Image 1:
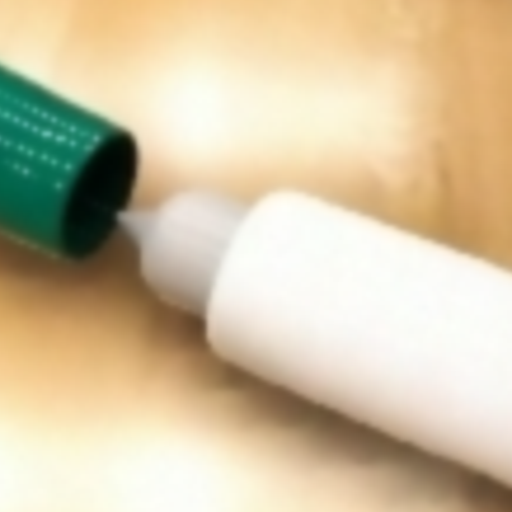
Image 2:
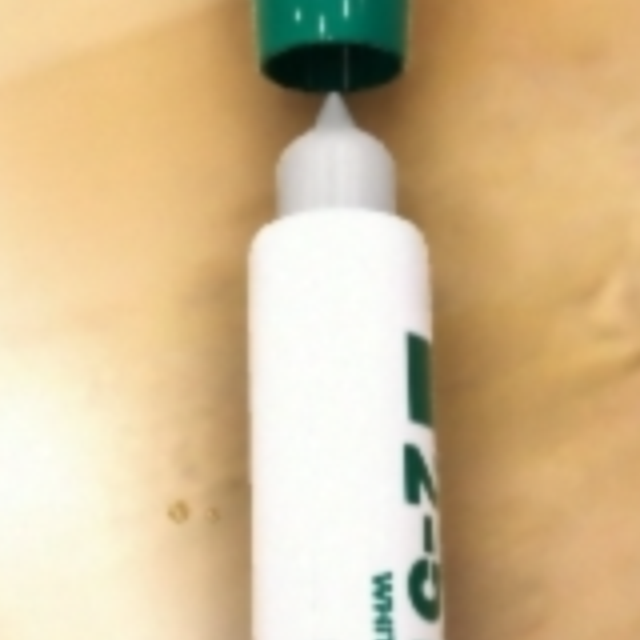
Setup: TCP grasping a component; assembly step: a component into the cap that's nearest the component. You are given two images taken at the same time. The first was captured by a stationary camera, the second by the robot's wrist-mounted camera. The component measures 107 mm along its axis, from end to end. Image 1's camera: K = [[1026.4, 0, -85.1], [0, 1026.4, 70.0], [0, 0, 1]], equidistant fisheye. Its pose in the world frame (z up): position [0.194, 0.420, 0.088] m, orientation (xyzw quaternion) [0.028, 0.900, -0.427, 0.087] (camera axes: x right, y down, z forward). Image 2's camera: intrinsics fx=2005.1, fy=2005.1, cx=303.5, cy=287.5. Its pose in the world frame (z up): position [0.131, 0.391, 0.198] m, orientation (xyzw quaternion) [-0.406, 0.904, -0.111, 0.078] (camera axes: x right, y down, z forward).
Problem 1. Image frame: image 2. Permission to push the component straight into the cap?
Not yet. Tilt the component's tail end 3° further from the camera, pivoting on its leading end. Move the component 1.8 mm nearer to the camera. Then guide it straight in.

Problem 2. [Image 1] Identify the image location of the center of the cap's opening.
[100, 197]

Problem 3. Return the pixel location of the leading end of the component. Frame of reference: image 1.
[118, 216]

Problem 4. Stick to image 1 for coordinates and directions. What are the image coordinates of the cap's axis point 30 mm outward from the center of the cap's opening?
[362, 317]

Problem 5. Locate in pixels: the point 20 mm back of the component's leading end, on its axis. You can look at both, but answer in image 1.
[289, 287]

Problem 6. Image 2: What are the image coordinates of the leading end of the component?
[333, 94]

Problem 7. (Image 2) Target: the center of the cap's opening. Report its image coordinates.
[332, 68]

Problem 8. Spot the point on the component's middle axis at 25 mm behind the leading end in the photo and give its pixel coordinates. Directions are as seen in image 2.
[340, 331]

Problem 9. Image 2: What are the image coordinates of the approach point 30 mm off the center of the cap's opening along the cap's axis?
[337, 359]

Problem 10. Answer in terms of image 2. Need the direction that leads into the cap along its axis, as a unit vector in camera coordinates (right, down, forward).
[-0.01, -0.96, 0.26]

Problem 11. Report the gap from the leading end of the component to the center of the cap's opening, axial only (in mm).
2.1

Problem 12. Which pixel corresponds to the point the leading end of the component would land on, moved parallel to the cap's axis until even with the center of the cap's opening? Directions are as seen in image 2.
[333, 74]

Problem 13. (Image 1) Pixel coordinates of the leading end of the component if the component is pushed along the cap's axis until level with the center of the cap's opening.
[101, 208]

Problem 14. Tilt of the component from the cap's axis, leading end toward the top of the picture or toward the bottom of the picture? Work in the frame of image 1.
Down
